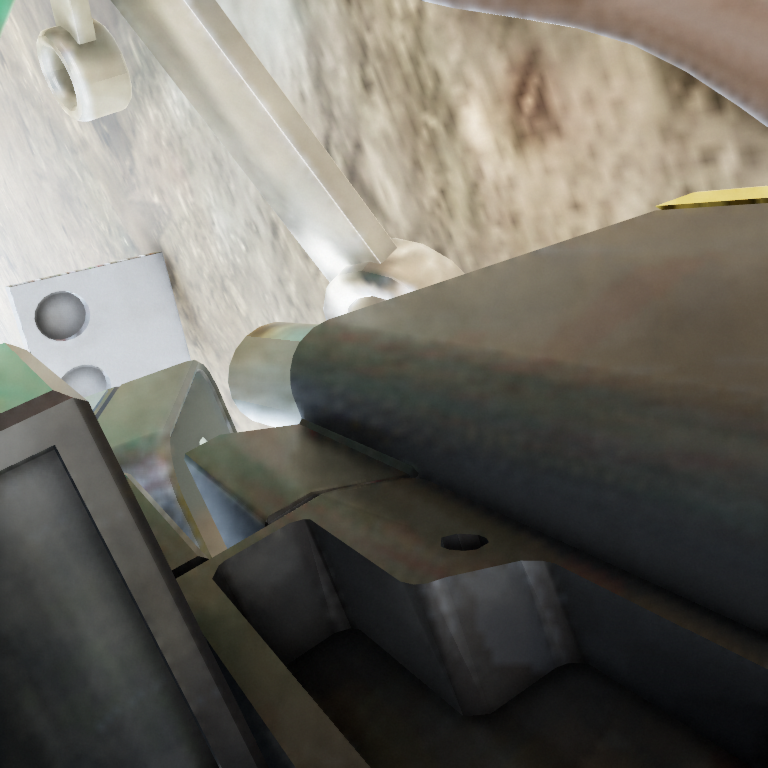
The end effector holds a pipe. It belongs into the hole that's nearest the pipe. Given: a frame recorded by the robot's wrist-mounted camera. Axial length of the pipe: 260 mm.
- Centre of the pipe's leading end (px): (276, 373)
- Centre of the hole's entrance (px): (62, 316)
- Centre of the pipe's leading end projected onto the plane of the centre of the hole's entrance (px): (56, 322)

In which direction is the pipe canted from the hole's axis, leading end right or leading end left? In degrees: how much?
5 degrees left

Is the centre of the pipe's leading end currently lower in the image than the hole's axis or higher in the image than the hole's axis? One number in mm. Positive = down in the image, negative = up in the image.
3

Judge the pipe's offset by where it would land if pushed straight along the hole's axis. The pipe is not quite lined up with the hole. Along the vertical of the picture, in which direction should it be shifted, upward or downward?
Upward

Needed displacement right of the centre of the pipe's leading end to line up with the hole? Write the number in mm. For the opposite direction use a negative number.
3

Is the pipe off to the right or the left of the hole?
It's off to the left.
